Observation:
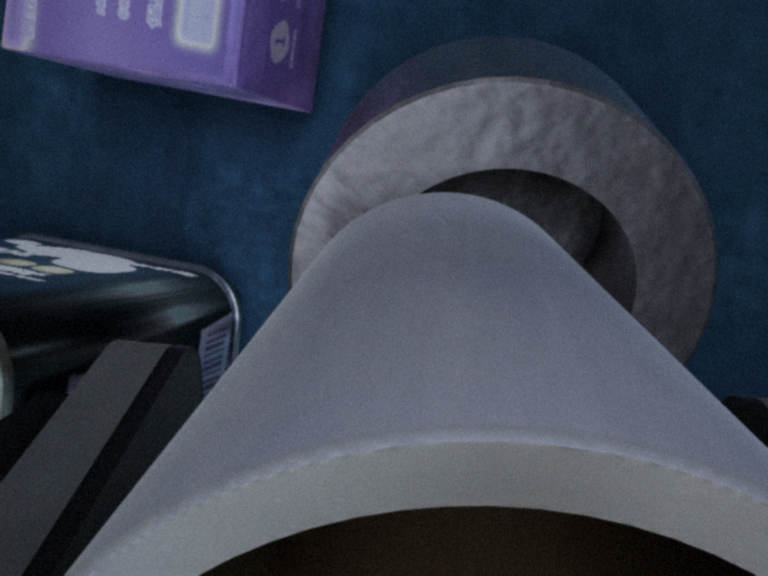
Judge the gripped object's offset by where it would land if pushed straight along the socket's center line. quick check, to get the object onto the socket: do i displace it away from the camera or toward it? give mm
away from the camera, 3.1 mm
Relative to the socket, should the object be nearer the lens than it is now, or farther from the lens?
Farther
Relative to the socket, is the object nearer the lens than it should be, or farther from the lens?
Nearer
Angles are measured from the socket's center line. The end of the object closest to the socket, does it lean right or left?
It leans left.
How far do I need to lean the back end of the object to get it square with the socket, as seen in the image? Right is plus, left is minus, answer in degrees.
-3°
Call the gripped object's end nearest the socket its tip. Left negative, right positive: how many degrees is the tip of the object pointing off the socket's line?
-3°
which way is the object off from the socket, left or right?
left
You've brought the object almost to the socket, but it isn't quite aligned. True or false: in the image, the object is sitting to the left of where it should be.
True
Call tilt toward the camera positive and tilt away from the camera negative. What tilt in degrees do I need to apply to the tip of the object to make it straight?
+14°
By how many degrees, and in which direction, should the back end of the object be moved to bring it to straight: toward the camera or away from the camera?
14°, away from the camera
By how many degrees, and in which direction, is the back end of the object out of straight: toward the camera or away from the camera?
14°, toward the camera
